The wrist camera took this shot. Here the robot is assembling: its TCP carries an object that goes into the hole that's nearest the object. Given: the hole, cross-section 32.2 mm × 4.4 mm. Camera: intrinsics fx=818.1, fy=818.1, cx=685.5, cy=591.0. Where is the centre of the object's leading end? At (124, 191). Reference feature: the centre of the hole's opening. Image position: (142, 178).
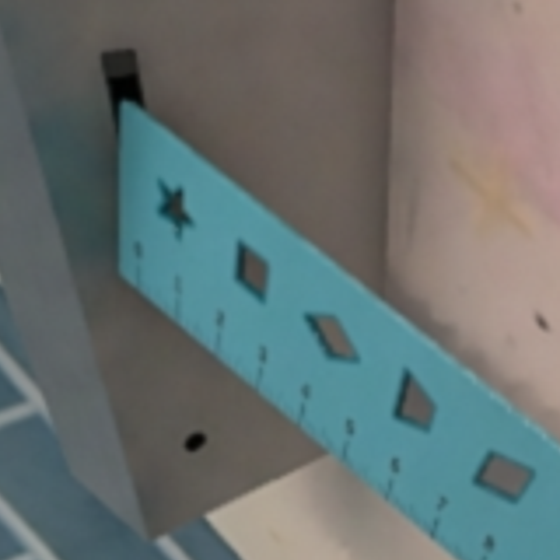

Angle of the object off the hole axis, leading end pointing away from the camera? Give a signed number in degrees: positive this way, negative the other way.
-1
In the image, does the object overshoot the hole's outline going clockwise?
Yes.
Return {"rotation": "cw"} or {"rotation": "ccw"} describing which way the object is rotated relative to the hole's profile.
{"rotation": "cw"}
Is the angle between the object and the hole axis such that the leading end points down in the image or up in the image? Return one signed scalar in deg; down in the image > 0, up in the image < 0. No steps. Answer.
-1
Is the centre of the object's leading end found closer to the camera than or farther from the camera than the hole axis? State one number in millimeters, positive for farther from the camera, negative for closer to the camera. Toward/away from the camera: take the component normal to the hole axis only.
-2.2
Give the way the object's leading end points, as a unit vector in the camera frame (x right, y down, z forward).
[-0.77, -0.62, 0.15]
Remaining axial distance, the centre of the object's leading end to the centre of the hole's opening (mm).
1.5 mm
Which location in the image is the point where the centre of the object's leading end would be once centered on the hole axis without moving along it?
(148, 183)
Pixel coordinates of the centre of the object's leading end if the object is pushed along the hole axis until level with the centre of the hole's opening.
(118, 187)
